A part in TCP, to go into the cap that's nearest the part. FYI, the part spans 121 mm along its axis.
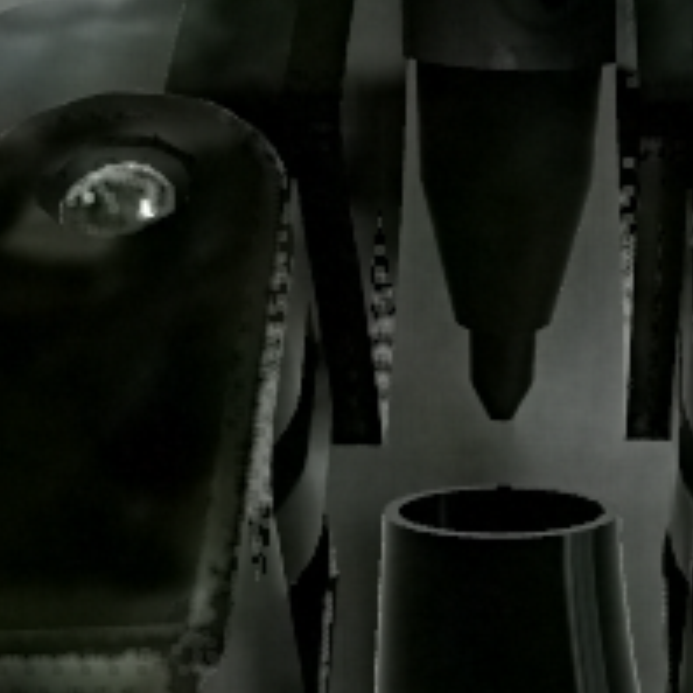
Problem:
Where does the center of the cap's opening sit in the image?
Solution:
x=501, y=510
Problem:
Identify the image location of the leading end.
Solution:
x=500, y=420
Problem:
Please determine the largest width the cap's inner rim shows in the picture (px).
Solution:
206
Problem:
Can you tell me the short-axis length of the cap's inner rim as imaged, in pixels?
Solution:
45
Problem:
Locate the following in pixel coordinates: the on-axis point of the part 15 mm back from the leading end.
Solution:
x=506, y=188
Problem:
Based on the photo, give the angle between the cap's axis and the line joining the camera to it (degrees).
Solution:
77
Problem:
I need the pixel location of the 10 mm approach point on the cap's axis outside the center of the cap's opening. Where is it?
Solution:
x=502, y=361
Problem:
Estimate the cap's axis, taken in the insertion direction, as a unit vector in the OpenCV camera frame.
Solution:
[-0.01, 1.00, 0.10]
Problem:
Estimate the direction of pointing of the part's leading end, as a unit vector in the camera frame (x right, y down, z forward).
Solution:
[-0.04, 0.95, 0.31]
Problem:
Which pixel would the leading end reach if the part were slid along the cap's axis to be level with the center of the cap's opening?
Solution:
x=500, y=536
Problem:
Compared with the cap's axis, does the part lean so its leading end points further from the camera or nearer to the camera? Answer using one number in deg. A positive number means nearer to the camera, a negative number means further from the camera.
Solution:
-13
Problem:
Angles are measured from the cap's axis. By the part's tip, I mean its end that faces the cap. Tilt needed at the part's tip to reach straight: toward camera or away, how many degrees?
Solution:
Toward, 13°
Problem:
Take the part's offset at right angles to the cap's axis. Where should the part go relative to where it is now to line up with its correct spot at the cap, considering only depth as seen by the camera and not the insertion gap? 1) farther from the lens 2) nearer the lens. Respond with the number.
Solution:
1
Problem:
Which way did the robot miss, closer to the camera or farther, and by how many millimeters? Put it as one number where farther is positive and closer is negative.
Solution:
-7.5 mm
